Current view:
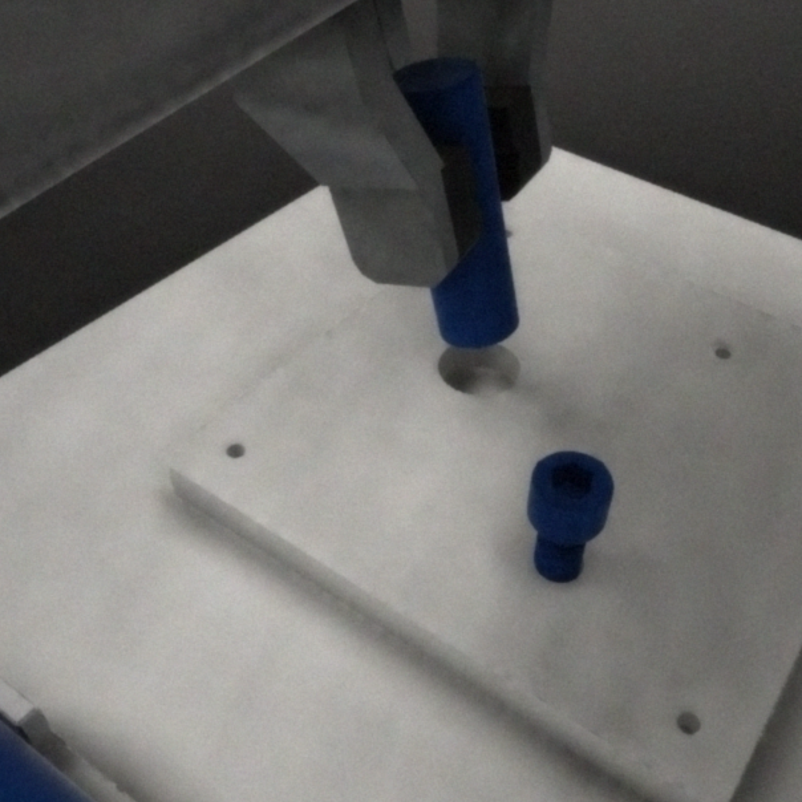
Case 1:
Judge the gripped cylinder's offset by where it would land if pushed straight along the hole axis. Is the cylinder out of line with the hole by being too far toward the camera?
No
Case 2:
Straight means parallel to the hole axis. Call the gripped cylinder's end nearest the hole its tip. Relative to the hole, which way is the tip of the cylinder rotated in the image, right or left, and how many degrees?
Right, 12 degrees
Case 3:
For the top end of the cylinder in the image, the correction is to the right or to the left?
right
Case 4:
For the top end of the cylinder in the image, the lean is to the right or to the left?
left
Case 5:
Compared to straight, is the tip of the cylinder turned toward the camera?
Yes
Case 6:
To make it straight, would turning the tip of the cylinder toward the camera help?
No
